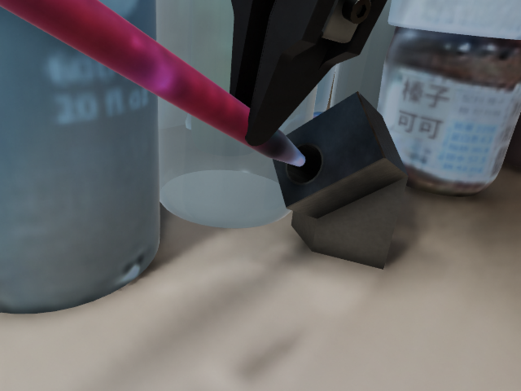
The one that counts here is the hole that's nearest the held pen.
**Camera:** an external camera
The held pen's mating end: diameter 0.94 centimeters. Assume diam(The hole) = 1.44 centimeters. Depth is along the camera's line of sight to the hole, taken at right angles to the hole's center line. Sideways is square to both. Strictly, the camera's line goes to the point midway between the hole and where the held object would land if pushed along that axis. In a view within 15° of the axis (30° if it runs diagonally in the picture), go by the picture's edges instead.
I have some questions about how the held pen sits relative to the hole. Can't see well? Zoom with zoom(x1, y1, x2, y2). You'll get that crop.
zoom(260, 120, 370, 230)
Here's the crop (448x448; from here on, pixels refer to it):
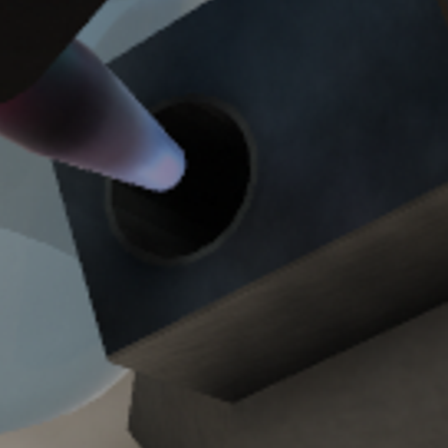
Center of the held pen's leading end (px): (163, 167)
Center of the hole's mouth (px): (178, 179)
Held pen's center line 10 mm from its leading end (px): (106, 130)
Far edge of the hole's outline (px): (121, 149)
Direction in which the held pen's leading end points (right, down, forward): [0.55, 0.23, 0.80]
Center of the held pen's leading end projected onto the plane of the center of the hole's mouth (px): (181, 176)
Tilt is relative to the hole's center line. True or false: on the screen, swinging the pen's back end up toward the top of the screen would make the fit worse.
True
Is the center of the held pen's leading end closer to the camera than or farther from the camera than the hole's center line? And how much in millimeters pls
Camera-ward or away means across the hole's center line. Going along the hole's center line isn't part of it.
0.2 mm closer
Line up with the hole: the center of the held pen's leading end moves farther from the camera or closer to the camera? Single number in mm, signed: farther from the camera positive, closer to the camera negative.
+0.2
